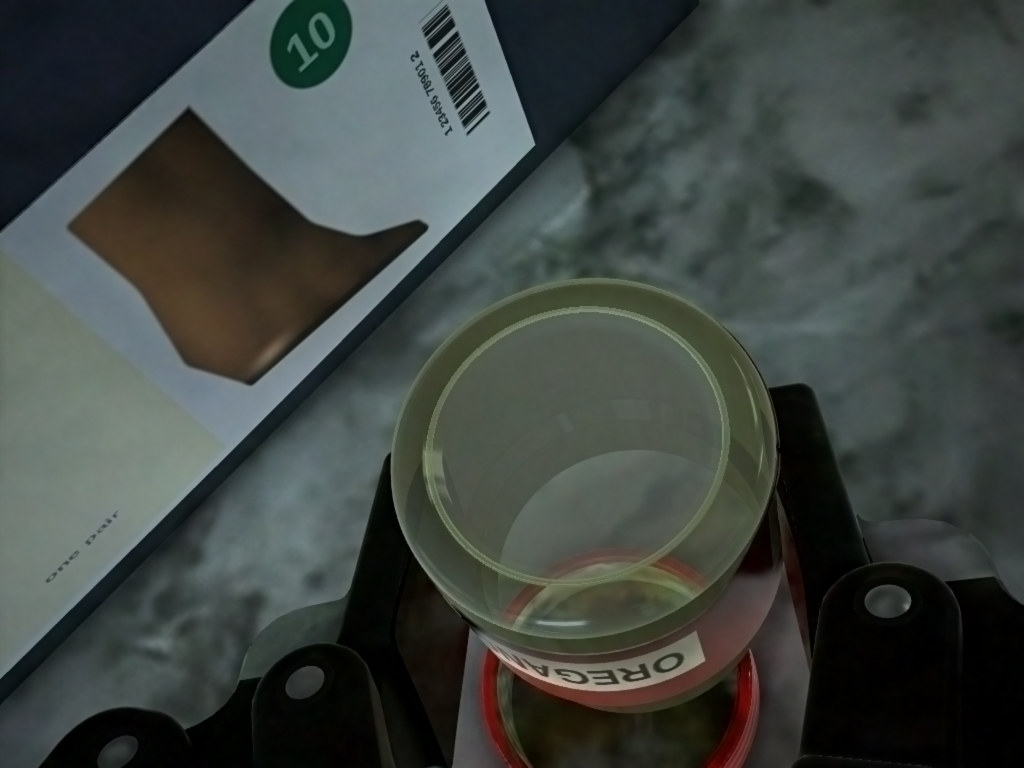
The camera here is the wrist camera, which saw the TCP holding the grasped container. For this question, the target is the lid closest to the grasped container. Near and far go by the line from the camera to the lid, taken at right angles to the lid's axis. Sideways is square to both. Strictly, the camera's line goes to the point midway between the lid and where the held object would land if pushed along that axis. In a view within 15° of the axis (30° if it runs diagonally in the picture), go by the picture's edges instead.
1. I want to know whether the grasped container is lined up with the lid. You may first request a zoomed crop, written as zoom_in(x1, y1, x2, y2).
zoom_in(330, 258, 840, 768)
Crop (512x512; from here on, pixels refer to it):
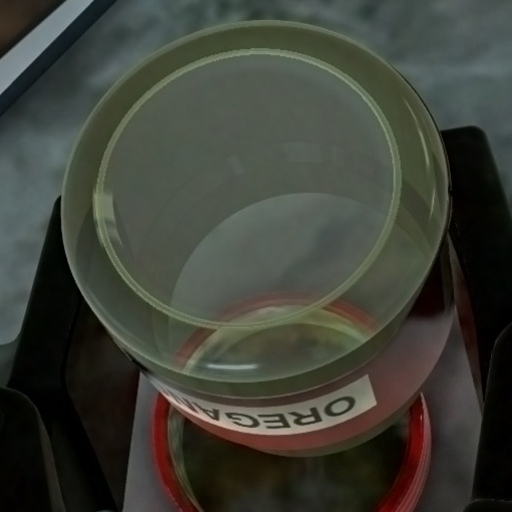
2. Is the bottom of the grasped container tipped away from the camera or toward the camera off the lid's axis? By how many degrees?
Away, 1°
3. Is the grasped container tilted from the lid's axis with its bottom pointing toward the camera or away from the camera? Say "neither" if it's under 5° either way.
neither
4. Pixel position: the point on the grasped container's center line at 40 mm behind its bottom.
(255, 210)
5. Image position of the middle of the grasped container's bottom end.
(301, 318)
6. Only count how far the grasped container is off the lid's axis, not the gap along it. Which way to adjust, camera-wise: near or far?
Near.
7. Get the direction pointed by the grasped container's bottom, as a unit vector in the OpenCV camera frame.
[0.22, 0.46, 0.86]
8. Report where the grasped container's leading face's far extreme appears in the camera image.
(236, 212)
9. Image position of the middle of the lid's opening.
(284, 419)
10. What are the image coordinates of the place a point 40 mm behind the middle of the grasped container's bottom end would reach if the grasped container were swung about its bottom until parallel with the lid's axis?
(246, 207)
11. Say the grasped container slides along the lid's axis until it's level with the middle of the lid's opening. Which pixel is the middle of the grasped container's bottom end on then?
(323, 360)
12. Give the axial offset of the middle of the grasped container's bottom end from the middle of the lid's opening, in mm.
21.1 mm
